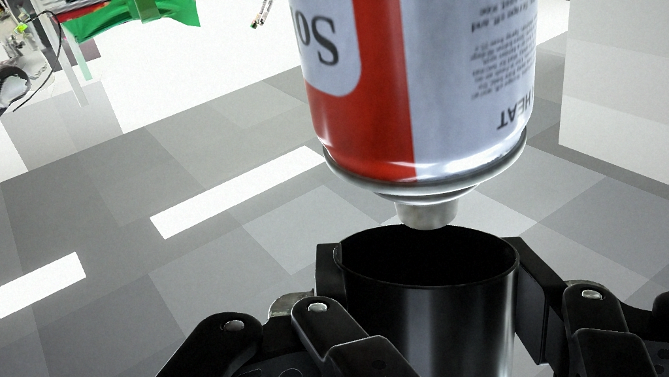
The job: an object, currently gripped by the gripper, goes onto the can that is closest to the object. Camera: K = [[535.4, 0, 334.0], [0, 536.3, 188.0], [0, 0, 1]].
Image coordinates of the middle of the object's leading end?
[423, 249]

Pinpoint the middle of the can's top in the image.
[427, 212]

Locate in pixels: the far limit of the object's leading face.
[419, 222]

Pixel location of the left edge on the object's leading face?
[333, 248]

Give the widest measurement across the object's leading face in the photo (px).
185 px

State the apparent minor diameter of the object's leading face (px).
64 px

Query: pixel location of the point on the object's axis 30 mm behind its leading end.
[423, 343]

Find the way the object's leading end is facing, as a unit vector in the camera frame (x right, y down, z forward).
[-0.03, -0.97, -0.23]

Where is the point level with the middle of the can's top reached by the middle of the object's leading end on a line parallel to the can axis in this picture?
[420, 214]

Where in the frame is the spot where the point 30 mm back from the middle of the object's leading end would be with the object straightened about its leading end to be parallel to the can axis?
[429, 320]

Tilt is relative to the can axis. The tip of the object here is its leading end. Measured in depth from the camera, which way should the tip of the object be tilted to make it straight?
Toward the camera

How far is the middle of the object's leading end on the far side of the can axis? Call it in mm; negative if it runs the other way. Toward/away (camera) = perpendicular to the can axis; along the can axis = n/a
0

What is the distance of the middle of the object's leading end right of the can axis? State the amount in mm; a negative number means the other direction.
-2

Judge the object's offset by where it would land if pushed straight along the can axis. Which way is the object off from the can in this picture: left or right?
left

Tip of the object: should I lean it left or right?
Left.
